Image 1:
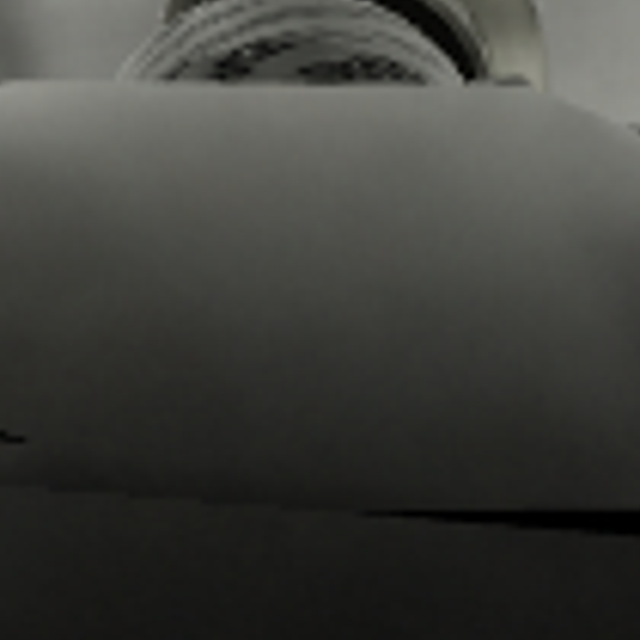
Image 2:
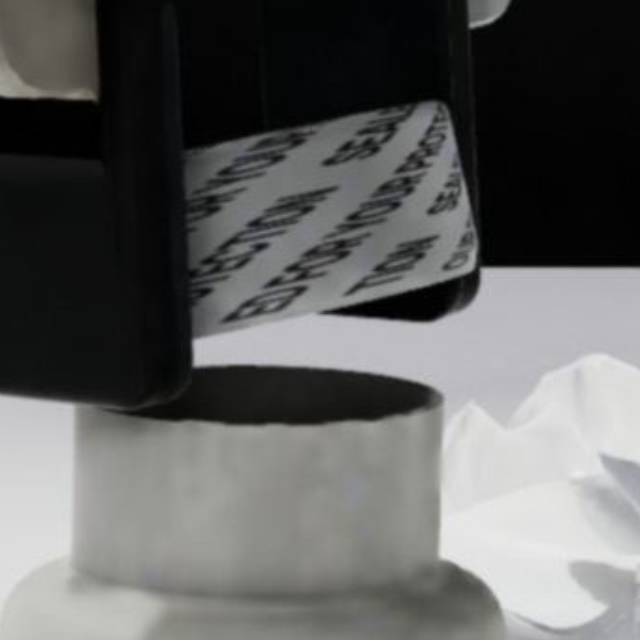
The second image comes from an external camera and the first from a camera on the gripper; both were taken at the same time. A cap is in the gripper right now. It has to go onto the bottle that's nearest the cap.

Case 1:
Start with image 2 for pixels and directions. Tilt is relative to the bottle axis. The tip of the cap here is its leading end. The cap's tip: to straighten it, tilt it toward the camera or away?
Away, by 6°.
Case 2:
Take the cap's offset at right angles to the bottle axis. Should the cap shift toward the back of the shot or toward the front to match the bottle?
Toward the front
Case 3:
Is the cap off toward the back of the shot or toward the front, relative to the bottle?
Toward the back
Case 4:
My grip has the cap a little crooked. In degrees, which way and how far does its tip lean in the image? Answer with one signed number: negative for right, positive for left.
-14°
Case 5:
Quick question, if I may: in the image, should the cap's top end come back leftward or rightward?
It should come back 14° rightward.
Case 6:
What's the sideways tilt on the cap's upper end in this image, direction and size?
Left, 14°
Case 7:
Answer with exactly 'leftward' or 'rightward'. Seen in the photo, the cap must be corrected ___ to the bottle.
leftward
